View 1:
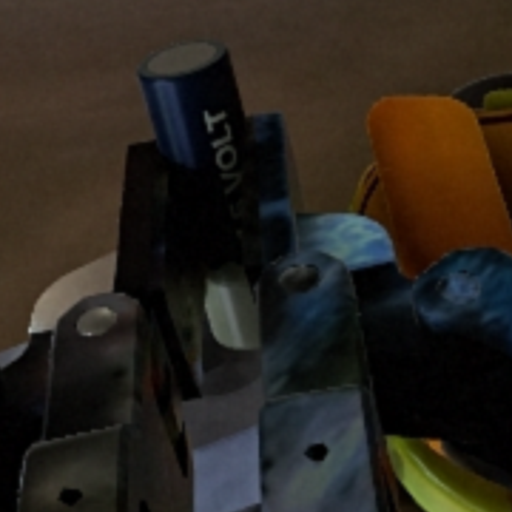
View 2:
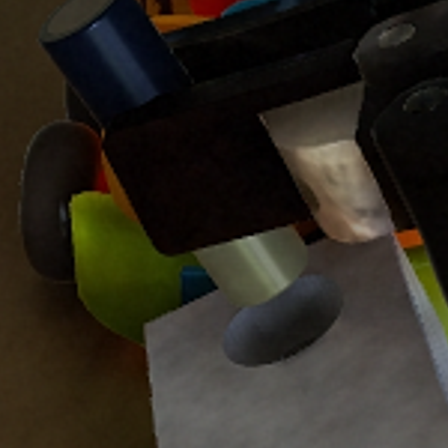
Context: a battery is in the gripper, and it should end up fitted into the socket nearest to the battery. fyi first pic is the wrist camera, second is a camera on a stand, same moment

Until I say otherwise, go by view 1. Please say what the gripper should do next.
Swing the battery's rear end 5° nearer to the camera, pivoting on its leading end. Shift the battery 7.1 mm to the left. Then guide it straight in.
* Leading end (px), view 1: (256, 330)
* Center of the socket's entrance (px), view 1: (219, 354)
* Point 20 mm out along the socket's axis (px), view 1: (191, 261)
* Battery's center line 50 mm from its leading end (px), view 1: (182, 60)
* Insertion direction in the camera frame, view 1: [0.22, 0.82, 0.53]
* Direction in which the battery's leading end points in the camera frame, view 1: [0.23, 0.86, 0.45]
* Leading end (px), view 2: (273, 281)
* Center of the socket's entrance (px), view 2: (283, 320)
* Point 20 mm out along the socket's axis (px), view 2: (221, 213)
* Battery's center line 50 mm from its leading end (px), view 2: (81, 12)
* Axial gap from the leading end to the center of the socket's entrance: 2.5 mm
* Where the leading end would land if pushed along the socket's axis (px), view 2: (280, 293)
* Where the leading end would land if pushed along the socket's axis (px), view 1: (259, 341)
